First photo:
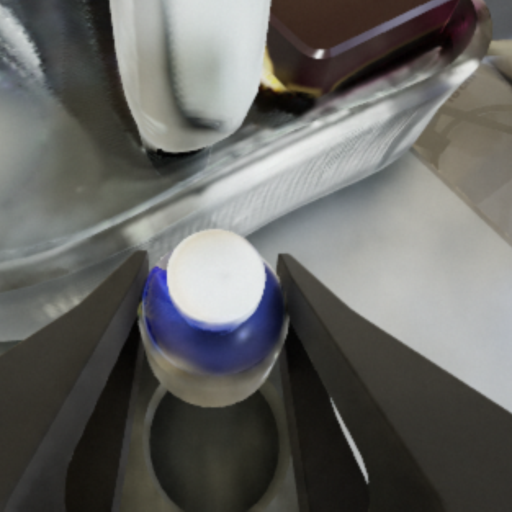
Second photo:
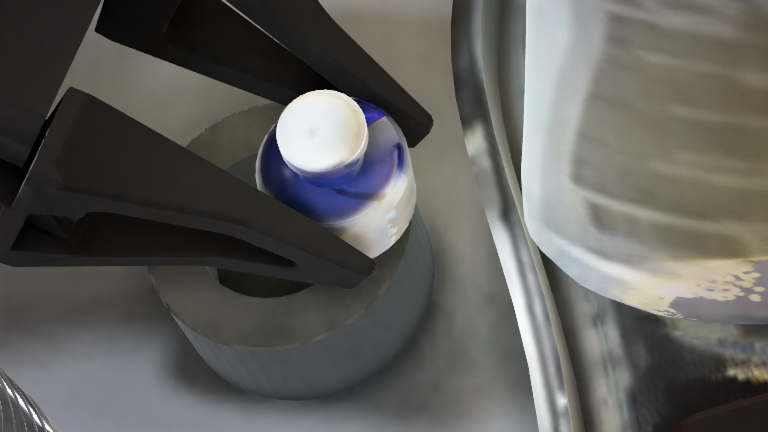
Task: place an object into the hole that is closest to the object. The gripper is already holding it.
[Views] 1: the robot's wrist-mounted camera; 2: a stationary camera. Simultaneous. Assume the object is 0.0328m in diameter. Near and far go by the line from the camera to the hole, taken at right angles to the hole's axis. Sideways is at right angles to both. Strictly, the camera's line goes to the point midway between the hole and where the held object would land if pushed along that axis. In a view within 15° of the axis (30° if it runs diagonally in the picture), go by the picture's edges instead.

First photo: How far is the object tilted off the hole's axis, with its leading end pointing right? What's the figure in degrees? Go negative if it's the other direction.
-1

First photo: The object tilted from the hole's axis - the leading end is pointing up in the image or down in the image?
Down

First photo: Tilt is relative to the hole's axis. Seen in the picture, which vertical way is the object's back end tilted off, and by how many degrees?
Up, 4°

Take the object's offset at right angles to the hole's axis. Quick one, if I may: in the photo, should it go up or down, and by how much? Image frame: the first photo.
Down, 19.7 mm

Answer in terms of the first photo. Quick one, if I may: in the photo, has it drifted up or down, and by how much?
Up, 19.7 mm
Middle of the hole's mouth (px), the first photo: (217, 433)
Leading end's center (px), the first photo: (211, 332)
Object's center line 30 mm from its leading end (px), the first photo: (218, 280)
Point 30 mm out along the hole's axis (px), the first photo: (223, 422)
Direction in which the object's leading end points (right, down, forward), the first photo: [-0.05, 0.62, 0.78]
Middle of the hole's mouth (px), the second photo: (275, 221)
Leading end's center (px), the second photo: (341, 197)
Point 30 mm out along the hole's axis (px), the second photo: (243, 163)
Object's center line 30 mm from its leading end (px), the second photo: (321, 138)
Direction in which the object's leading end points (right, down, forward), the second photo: [0.12, 0.39, 0.91]
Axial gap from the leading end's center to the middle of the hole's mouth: 19.6 mm
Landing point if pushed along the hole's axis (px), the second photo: (359, 234)
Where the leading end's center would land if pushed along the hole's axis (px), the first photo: (209, 350)

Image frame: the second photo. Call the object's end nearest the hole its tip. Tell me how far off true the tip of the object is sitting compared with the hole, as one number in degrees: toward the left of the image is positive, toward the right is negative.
3°

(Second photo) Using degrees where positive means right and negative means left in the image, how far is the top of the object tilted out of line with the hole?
3°

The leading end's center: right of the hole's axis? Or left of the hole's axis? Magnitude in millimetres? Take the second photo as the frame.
Right, 15.4 mm

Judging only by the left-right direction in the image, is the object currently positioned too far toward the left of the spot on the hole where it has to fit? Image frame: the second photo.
No
